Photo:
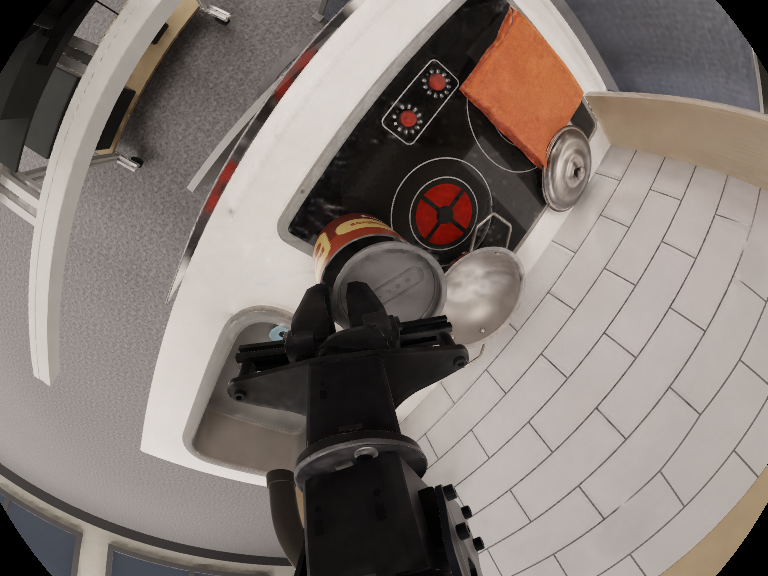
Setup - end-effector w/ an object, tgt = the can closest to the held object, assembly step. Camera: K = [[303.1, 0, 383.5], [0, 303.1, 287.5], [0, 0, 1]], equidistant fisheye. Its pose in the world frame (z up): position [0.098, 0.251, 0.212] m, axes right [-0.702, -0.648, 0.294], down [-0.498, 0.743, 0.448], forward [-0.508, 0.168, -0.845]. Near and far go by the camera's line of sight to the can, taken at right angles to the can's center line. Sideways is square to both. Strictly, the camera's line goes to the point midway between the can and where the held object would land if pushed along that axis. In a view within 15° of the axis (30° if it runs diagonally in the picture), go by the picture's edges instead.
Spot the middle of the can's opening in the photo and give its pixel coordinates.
(374, 286)

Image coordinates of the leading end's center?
(388, 291)

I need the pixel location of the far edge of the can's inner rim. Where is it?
(397, 321)

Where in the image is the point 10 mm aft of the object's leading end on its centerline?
(391, 299)

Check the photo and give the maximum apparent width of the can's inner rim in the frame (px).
105 px

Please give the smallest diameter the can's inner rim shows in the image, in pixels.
90 px

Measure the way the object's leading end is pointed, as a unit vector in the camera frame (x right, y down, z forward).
[-0.17, -0.46, 0.87]

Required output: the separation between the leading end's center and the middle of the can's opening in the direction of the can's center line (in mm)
5.4 mm

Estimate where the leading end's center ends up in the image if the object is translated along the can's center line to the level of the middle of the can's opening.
(385, 286)

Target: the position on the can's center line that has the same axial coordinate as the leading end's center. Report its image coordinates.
(376, 290)

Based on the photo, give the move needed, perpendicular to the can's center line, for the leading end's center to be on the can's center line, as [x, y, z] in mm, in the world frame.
[5.9, 3.7, 0.0]

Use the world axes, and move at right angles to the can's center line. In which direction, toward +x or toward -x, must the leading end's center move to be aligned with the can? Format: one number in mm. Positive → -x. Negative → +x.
-5.9

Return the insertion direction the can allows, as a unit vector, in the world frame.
[0.00, 0.00, -1.00]

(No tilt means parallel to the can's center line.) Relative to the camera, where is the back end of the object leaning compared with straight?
Toward the camera

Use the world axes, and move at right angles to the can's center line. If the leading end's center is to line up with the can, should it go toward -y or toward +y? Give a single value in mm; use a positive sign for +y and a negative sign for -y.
3.7

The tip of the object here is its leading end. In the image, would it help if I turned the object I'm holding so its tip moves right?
No

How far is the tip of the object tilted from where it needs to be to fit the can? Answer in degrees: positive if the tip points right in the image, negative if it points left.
+6°

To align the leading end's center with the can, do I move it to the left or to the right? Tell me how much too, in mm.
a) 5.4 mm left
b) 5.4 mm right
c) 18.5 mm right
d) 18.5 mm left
a

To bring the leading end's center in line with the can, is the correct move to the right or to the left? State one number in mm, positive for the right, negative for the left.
-5.4

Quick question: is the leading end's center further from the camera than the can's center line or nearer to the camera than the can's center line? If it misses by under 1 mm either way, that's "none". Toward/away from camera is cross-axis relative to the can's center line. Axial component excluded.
Further

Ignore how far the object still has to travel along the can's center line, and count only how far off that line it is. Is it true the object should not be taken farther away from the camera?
Yes
